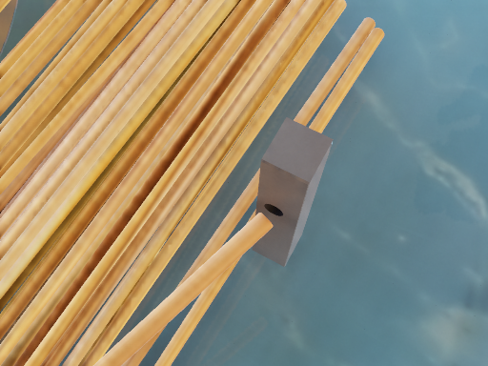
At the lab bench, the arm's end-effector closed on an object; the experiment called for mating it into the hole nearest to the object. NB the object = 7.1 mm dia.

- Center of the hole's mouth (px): (273, 210)
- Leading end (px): (266, 219)
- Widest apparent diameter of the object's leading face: 19 px
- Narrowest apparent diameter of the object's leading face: 2 px
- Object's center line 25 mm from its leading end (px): (215, 265)
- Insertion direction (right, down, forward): [0.48, -0.80, 0.37]
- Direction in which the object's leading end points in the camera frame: [0.74, -0.67, 0.10]
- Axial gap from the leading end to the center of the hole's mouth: 4.1 mm
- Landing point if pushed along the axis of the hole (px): (272, 209)
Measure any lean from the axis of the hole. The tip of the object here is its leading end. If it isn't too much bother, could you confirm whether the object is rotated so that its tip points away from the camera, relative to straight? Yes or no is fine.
No
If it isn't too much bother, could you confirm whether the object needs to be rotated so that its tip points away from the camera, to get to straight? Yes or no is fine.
Yes
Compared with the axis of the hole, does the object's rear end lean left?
Yes
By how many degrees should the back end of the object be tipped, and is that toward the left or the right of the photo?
17.9°, toward the right.
